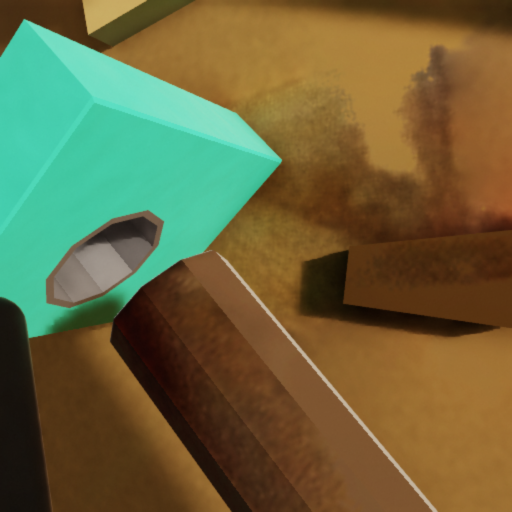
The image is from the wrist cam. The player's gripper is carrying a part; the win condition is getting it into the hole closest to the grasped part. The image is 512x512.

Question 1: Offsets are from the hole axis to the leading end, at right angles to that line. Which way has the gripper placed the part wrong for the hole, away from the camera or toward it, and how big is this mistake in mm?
Toward the camera, 21 mm.
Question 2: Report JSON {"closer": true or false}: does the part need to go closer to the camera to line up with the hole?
{"closer": false}
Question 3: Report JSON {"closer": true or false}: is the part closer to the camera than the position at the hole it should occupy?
{"closer": true}
